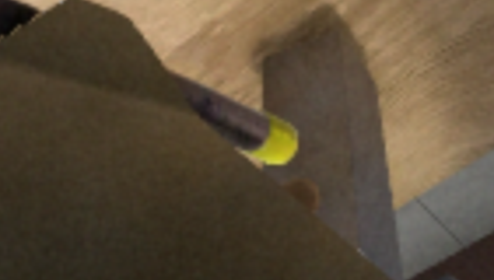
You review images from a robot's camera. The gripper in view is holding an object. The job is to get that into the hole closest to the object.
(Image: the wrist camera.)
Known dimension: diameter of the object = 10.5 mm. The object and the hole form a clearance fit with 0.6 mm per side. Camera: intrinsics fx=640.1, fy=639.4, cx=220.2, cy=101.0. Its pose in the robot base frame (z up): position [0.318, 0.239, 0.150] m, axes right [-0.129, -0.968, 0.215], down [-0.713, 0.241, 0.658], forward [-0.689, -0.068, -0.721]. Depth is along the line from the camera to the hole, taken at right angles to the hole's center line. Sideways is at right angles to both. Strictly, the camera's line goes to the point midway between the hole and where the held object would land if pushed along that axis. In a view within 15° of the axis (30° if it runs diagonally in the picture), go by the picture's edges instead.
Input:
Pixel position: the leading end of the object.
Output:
(284, 145)
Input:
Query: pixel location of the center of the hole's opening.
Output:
(294, 202)
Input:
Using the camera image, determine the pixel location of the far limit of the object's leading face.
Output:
(272, 134)
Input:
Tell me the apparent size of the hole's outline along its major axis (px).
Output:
46
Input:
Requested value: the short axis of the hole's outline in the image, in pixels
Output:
37
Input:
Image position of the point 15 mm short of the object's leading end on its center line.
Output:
(241, 126)
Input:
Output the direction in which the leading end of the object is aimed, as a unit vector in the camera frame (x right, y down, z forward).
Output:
[0.68, 0.32, 0.66]
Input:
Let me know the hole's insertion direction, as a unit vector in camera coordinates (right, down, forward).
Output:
[0.53, 0.54, 0.65]
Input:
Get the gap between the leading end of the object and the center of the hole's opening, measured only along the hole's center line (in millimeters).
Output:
18
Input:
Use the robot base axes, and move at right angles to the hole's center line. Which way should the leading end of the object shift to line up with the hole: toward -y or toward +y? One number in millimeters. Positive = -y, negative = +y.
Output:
-7
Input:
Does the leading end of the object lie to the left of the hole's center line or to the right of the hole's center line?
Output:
Right
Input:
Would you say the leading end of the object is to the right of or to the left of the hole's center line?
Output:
Right
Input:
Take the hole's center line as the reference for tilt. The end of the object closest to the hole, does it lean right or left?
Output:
It leans right.
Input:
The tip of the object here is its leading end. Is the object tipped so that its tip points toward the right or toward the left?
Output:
Its tip points toward the right.
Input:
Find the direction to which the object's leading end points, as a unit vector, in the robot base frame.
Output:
[-0.77, -0.63, -0.12]
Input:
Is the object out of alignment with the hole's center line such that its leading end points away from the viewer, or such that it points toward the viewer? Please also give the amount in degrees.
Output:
2.4 degrees away
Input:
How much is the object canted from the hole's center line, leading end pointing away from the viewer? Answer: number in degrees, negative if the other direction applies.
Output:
2.4
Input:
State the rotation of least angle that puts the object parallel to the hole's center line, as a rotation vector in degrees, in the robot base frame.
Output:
[-3, 6, -14]
